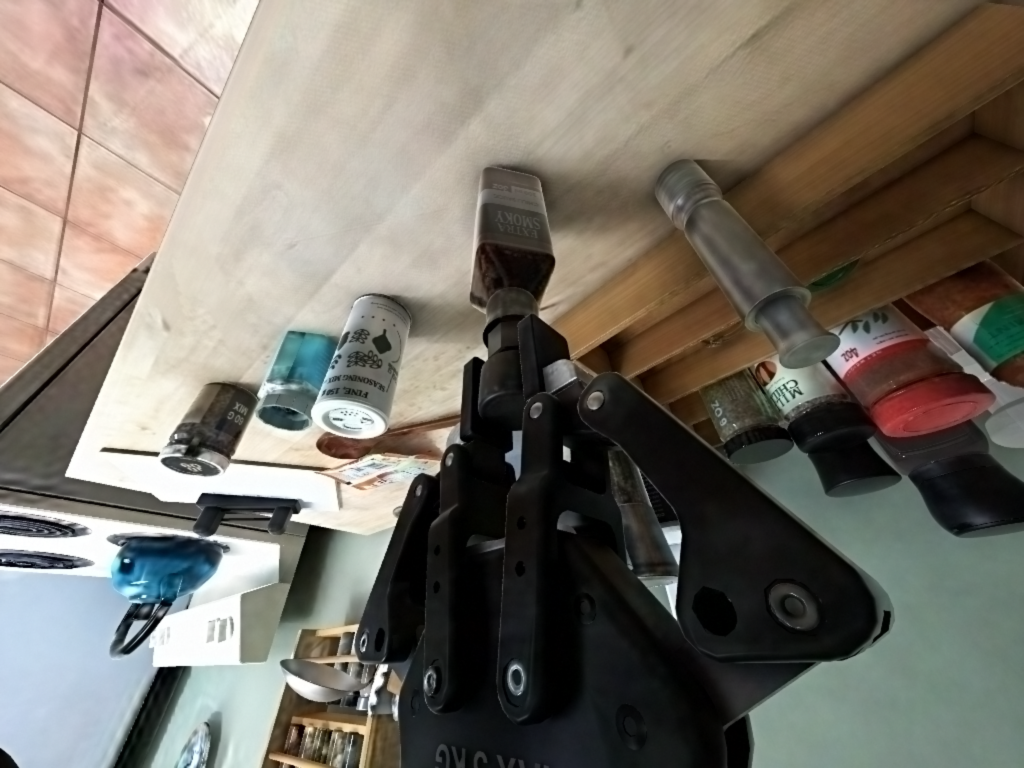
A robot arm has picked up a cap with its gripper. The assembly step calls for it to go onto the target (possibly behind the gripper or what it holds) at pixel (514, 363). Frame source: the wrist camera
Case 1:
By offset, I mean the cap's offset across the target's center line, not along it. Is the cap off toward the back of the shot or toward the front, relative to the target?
Toward the front
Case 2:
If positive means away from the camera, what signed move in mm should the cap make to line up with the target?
+2.5 mm
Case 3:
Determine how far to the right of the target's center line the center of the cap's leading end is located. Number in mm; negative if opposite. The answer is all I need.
0.1
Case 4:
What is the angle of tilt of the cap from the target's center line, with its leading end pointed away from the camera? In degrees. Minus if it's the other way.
0
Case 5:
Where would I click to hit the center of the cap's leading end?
(515, 373)
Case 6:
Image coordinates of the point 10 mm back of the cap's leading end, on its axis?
(515, 394)
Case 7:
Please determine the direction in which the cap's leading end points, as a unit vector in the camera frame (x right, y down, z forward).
[-0.02, -0.78, 0.62]
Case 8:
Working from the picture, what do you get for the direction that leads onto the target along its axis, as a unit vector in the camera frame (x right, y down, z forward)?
[-0.03, -0.79, 0.61]
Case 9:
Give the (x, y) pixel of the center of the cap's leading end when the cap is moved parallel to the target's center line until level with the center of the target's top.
(514, 359)
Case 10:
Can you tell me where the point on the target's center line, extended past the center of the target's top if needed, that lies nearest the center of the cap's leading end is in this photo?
(515, 377)
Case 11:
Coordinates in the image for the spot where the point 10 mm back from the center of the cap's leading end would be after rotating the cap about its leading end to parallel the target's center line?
(516, 394)
